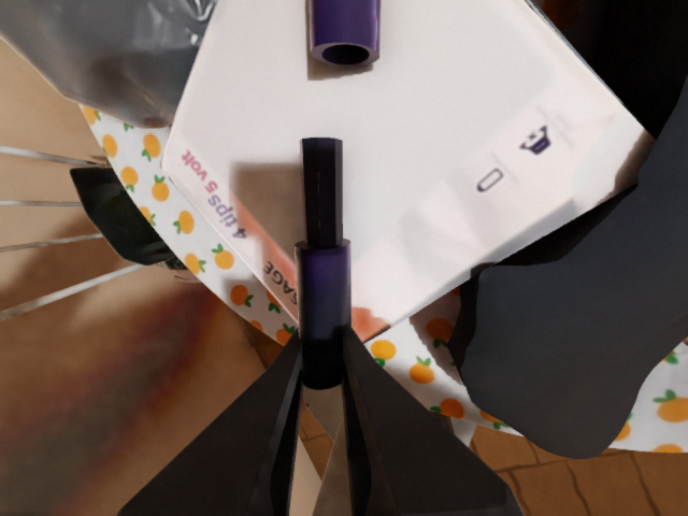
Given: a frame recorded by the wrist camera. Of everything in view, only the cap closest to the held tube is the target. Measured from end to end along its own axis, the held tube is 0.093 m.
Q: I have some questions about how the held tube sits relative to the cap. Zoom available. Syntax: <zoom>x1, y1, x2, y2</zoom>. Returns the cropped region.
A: <zoom>160, 0, 550, 390</zoom>
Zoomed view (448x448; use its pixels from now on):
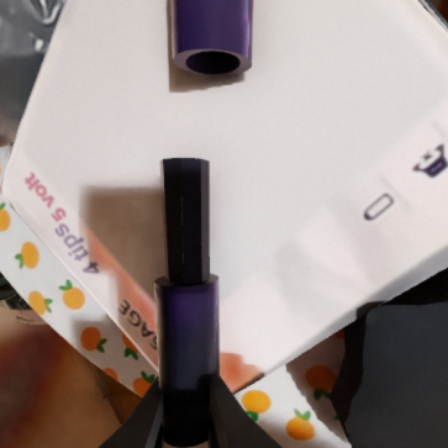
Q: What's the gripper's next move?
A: Move the held tube 8 mm right and 5 mm away from the camera. Then slide it straight in.
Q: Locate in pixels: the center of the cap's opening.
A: (212, 63)
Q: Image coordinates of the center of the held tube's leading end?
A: (184, 161)
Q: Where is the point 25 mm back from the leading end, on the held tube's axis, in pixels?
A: (186, 251)
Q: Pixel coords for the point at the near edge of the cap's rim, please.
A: (214, 50)
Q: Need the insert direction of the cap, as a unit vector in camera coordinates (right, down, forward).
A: [0.00, -0.94, -0.34]
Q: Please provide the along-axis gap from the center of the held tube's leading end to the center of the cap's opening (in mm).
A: 24
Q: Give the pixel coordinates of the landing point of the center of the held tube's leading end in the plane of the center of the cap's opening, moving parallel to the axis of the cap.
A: (181, 54)
